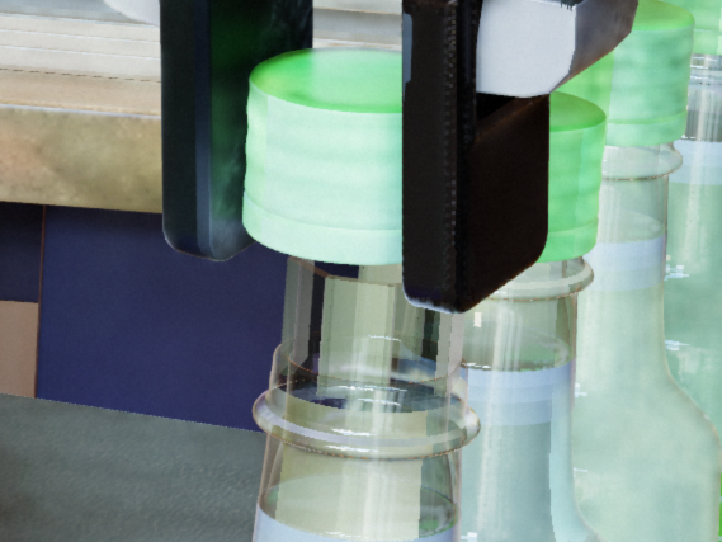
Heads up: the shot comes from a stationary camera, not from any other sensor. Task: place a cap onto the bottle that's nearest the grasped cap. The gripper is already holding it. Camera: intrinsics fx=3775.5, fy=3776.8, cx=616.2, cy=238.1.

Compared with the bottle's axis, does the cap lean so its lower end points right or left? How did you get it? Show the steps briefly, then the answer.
Lower end at x=357, y=227
10 mm back along its center line: x=361, y=142
If it were straight, that would be at x=364, y=141
The difference has a component of 2.8 px left
At about 9.0 px/mm, that's 2.8 / 9.0 = 0.3 mm
Its tail end leans asin(0.3 / 10) = 2° that way, so its lower end points right
Answer: Right

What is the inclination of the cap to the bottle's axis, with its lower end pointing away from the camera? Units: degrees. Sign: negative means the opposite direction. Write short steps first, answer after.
If it were straight, the cap would be seen about 75° from end-on
It's seen about 71° from end-on
Its tail end leans 75 - 71 = 4° towards the camera, so its lower end points away from the camera
Answer: 4

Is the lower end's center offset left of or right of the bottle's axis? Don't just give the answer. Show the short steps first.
Lower end at x=357, y=227, bottle at x=379, y=261
Gap along the axis ≈ 3.3 mm
Pushed straight on, it lands at x=355, y=256
Its miss has a component of 24.0 px left
Scale that way ≈ 8.93 px/mm
Offset = 24.0 / 8.93 = 2.7 mm
Answer: Left

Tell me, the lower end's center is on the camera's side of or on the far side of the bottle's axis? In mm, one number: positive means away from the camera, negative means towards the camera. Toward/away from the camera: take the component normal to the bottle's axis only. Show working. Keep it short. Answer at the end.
Lower end at x=357, y=227, bottle at x=379, y=261
Gap along the axis ≈ 3.3 mm
Pushed straight on, it lands at x=355, y=256
Its miss has a component of 3.1 px away from the camera
Scale that way ≈ 2.37 px/mm
Offset = 3.1 / 2.37 = 1.3 mm
Answer: 1.3
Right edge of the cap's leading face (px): x=472, y=233
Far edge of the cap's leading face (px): x=360, y=192
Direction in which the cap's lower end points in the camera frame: [-0.06, 0.95, 0.32]
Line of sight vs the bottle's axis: 75 deg
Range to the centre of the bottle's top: 42.4 cm
